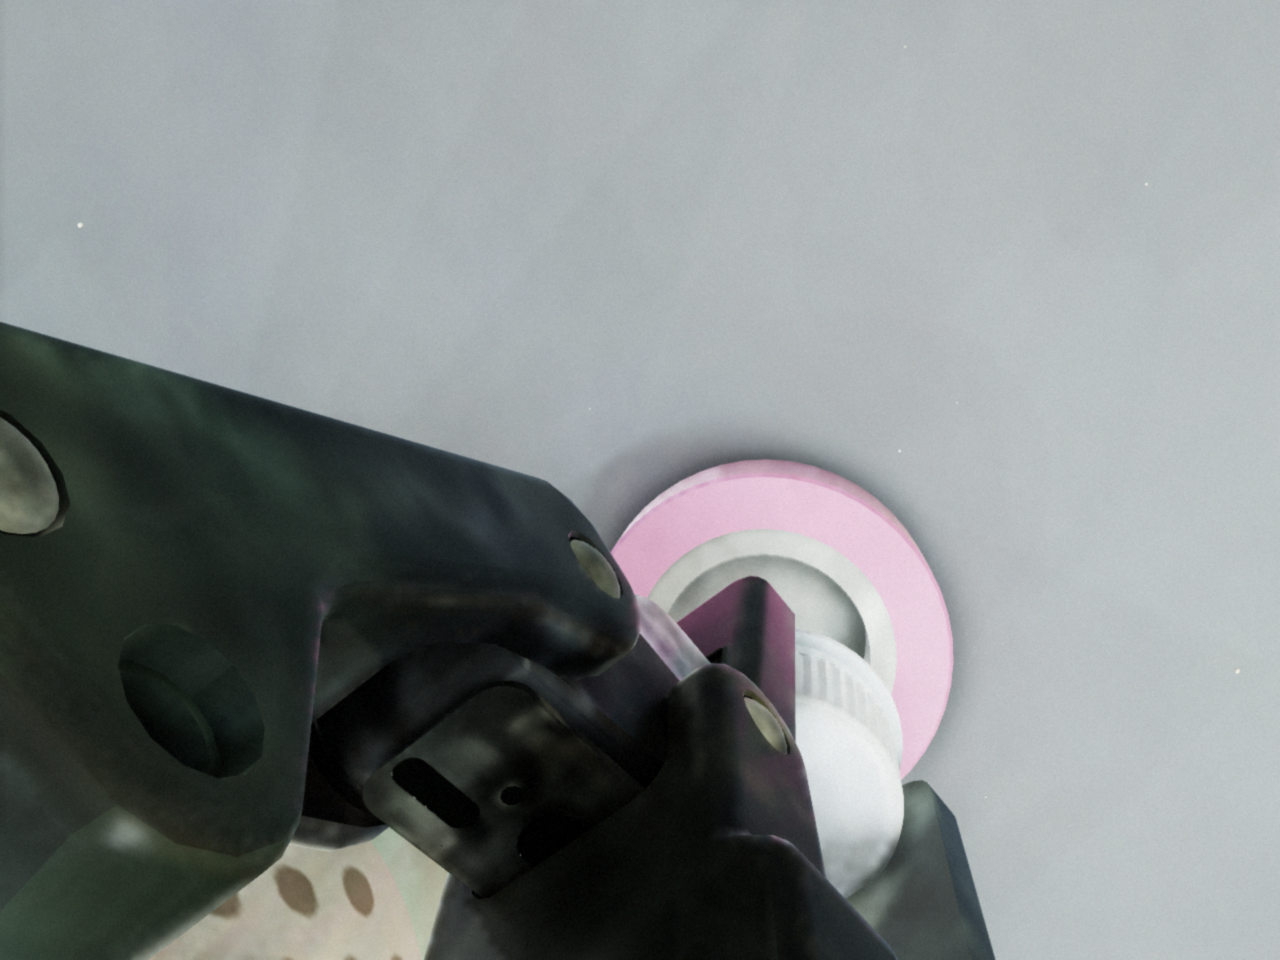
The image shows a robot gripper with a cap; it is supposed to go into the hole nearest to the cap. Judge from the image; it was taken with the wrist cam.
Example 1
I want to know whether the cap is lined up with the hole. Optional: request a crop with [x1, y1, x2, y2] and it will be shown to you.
[590, 450, 1050, 910]
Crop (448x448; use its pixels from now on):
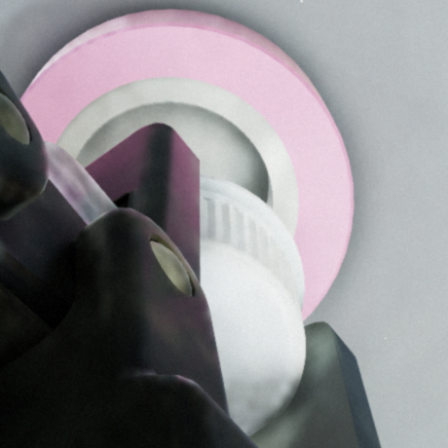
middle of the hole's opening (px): [169, 202]
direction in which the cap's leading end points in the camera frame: [0.11, -0.26, 0.96]
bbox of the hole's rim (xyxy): [67, 102, 272, 300]
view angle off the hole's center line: 16°
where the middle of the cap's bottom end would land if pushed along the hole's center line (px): [184, 203]
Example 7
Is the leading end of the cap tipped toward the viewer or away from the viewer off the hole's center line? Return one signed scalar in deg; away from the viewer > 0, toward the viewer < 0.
-7
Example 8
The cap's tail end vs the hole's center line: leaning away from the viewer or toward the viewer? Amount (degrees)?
away, 7°
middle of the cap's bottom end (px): [183, 280]
